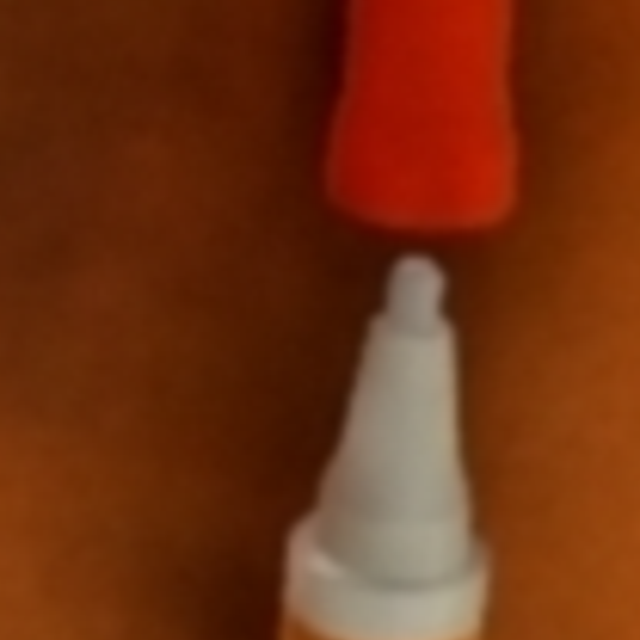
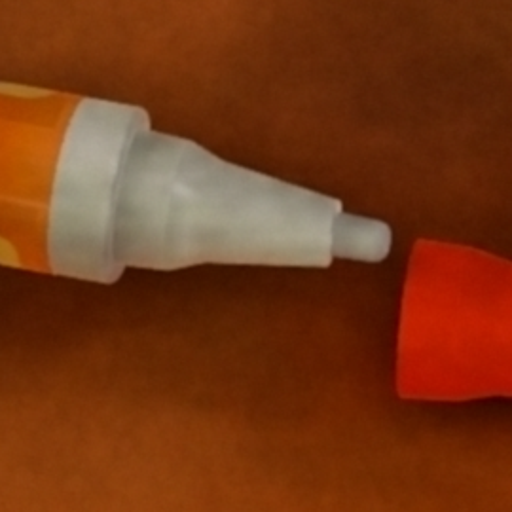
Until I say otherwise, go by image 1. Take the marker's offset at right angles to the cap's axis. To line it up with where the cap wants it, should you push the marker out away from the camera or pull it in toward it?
Push out

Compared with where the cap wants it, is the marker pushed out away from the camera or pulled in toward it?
Pulled in

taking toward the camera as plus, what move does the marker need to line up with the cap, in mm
-9.6 mm

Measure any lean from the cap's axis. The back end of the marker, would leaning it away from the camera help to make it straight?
Yes
